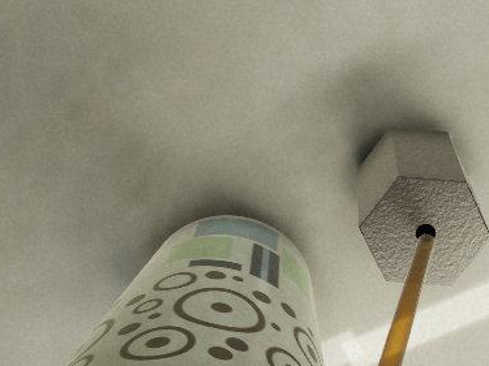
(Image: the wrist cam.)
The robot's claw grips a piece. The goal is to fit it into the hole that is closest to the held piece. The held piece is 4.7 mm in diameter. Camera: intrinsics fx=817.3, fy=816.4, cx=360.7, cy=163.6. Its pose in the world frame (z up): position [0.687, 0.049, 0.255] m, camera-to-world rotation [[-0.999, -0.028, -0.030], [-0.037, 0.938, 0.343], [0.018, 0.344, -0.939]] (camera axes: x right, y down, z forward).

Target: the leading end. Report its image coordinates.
(426, 240)
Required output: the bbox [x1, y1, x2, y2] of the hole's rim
[415, 223, 436, 242]
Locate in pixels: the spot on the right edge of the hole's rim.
(435, 231)
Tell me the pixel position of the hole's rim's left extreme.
(415, 235)
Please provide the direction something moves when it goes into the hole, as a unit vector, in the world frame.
[0.00, 0.00, -1.00]
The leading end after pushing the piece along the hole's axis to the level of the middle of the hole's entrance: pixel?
(425, 234)
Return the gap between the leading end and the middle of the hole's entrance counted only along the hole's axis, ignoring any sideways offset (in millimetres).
3.9
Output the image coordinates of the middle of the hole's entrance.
(425, 233)
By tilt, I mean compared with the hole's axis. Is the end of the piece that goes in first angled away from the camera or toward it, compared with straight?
away
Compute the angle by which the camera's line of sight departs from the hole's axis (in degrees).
25.6
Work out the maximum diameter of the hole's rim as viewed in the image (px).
21
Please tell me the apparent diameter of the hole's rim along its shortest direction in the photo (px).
19
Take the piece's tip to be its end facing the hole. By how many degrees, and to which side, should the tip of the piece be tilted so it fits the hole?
12.0° to the left
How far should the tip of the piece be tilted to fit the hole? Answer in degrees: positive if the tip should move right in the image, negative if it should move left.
-12.0°
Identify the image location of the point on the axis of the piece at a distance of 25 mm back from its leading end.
(414, 282)
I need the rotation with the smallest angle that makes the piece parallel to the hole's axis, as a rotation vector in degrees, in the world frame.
[0, -12, 0]
